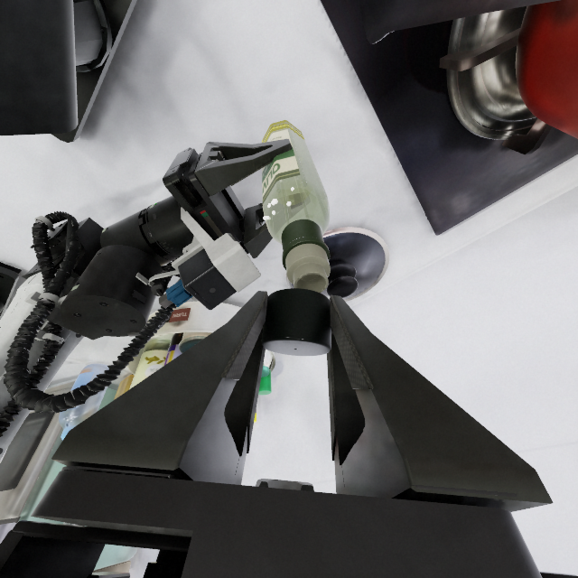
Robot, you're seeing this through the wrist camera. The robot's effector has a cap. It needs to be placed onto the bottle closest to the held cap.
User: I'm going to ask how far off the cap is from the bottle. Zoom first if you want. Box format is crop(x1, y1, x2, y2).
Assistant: crop(210, 240, 340, 370)
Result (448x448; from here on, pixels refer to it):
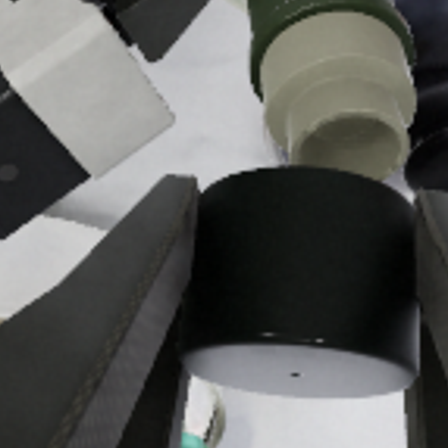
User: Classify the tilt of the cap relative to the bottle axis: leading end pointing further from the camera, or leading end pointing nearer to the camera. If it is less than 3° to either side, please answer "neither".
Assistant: Nearer
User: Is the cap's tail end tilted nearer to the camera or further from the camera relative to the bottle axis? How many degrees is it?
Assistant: 13° further
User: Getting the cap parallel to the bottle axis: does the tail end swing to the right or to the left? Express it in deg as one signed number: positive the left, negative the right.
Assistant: -12
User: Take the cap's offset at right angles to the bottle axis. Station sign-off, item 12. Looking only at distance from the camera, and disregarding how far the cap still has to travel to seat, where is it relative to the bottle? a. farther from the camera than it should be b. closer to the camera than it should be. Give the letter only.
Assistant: b
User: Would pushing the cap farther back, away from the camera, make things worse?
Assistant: No
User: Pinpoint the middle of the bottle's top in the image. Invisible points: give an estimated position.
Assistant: [350, 154]
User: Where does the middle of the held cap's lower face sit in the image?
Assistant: [306, 215]
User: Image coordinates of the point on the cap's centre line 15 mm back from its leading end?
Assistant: [299, 321]
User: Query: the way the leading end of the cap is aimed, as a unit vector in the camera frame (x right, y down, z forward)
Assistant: [0.08, -0.89, 0.46]
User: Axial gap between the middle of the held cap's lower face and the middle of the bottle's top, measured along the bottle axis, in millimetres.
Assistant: 15.4 mm
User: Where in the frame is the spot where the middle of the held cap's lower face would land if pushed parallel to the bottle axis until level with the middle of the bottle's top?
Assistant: [293, 135]
